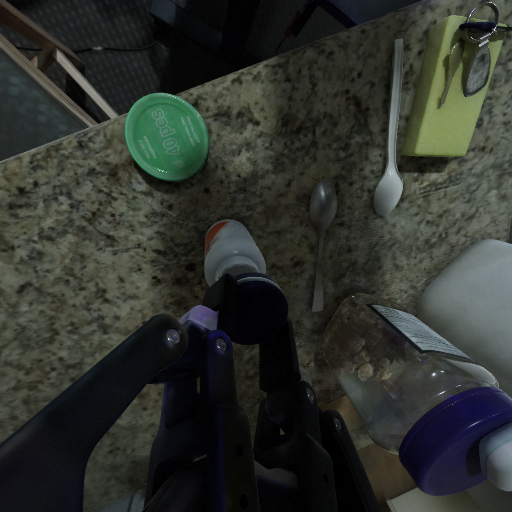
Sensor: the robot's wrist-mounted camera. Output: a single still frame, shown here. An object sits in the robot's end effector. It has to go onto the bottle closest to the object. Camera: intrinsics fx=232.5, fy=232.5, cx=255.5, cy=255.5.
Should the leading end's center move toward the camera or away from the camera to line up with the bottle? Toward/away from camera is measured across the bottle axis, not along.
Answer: Away

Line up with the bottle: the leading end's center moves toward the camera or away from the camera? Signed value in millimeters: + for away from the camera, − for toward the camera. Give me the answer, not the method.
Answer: 6.6
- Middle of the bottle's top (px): [239, 284]
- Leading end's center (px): [249, 302]
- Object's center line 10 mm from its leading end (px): [252, 312]
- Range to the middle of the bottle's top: 17.2 cm
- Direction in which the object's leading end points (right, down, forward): [-0.20, -0.38, 0.91]
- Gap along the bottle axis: 34.4 mm
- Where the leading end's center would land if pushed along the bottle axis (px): [241, 275]
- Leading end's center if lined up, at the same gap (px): [247, 312]
